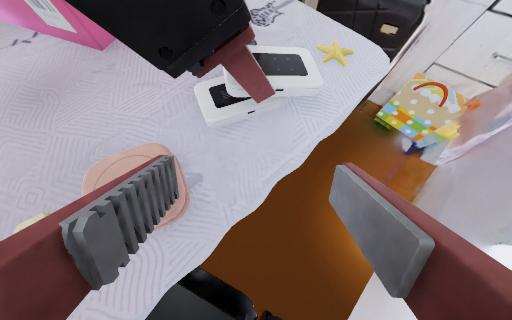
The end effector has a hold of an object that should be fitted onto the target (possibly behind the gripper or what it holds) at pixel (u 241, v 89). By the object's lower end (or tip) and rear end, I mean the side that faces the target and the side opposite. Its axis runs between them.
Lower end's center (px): [270, 76]
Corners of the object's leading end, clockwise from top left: [220, 56], [303, 59], [319, 96], [227, 98]
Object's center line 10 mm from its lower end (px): [272, 67]
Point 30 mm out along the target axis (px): [239, 64]
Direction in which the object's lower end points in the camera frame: [-0.16, 0.42, 0.90]
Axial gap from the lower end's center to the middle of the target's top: 12.4 mm
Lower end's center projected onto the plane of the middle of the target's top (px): [269, 85]
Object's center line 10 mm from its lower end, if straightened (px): [271, 67]
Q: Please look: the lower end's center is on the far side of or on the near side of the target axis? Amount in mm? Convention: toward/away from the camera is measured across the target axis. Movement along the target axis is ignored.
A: Far side, 6.1 mm
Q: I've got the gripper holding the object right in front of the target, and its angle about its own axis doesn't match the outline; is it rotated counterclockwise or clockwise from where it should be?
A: It's rotated 12° clockwise from where it should be.
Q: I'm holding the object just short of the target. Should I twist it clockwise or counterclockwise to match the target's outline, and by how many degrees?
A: Counterclockwise, 12 degrees.
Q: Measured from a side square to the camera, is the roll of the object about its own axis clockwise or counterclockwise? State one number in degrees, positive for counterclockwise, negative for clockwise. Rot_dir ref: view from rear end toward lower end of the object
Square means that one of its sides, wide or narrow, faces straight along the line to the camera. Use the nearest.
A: 24
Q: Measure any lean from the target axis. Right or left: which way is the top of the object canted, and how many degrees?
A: Right, 9 degrees
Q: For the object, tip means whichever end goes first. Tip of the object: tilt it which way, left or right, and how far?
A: 9° to the right
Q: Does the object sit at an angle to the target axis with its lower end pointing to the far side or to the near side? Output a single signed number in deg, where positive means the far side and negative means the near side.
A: -1
